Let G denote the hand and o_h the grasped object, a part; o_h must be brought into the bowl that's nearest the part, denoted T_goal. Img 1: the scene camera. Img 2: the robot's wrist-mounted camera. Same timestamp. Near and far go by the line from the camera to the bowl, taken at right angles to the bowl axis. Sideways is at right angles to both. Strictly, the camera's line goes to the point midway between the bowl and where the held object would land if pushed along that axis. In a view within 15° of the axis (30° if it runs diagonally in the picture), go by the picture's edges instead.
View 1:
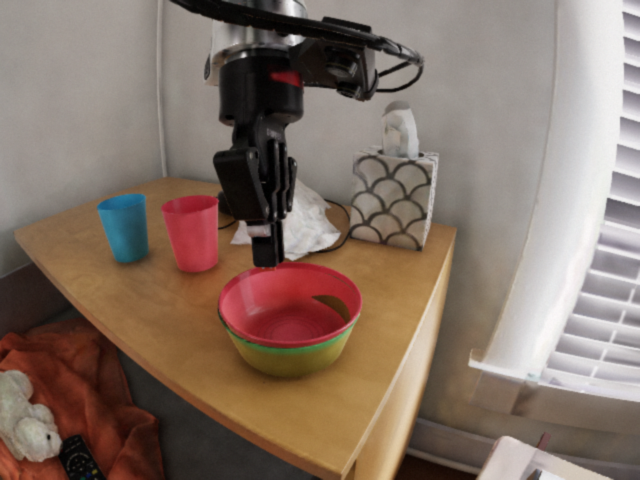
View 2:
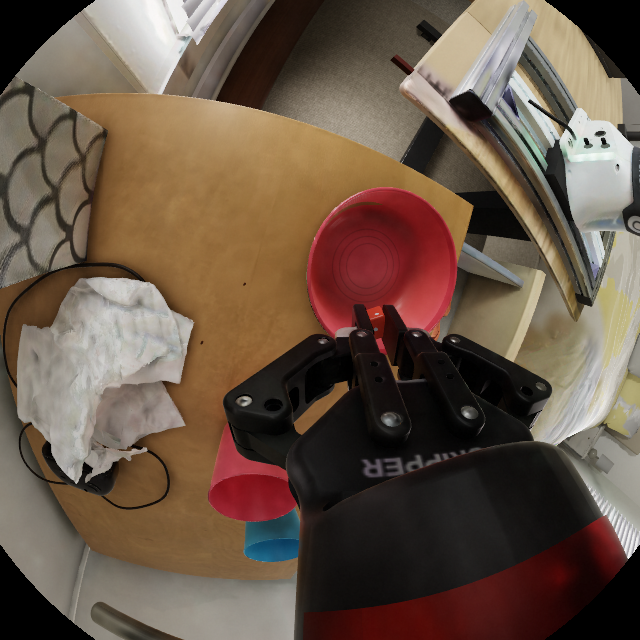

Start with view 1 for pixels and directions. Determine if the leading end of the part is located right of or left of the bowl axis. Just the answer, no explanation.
Left
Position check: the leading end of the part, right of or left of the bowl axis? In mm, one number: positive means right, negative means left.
-18.4
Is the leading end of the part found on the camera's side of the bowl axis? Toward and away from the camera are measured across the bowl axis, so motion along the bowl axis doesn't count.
No
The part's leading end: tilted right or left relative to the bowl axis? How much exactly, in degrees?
1° right
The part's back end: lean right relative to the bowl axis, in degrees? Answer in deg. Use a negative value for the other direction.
-1
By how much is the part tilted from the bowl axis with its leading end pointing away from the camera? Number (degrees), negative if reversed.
-16
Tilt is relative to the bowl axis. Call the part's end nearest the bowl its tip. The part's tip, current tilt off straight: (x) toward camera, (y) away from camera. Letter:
x
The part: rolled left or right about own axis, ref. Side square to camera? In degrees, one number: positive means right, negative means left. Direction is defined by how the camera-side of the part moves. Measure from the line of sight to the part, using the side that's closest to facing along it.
0
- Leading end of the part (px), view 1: [267, 269]
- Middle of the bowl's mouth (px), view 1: [290, 295]
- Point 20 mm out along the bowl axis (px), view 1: [289, 275]
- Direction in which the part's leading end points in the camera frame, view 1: [0.05, 0.99, 0.16]
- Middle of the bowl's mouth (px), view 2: [392, 275]
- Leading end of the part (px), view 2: [371, 318]
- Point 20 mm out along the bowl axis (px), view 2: [407, 280]
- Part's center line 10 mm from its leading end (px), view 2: [374, 325]
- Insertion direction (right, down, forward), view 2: [-0.23, -0.32, 0.92]
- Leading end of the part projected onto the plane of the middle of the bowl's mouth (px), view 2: [365, 313]
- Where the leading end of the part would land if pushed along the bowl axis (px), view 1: [268, 280]
